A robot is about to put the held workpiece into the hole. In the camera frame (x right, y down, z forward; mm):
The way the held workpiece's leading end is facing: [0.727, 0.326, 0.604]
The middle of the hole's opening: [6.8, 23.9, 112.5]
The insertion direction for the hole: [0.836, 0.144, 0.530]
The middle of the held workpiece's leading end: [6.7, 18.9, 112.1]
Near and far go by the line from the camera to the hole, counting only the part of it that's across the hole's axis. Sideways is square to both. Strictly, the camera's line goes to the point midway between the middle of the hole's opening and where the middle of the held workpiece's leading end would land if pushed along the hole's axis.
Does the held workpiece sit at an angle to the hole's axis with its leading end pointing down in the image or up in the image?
down
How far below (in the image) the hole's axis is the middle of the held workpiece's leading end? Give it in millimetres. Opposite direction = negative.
-5
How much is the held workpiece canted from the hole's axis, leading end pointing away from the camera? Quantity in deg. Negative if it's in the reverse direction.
8
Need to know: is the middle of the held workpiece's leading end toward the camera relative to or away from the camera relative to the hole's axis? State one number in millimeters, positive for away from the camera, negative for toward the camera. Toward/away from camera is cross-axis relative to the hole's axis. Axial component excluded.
-1
